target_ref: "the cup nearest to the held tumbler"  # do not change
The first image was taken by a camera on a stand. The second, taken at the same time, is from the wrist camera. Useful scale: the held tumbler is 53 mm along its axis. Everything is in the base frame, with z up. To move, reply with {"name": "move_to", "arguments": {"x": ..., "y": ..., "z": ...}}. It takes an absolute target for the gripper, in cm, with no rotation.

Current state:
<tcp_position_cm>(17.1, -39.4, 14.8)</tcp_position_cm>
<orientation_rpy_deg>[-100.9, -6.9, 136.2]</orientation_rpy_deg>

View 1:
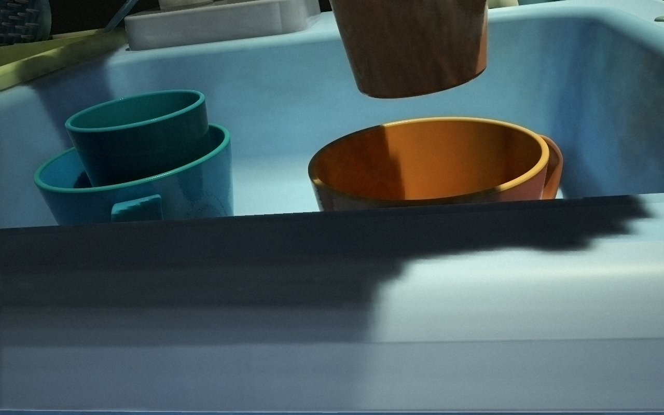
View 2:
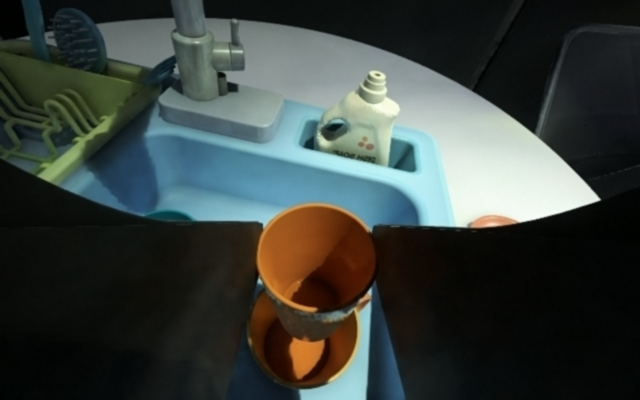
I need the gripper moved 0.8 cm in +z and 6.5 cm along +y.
{"name": "move_to", "arguments": {"x": 17.1, "y": -32.9, "z": 15.6}}
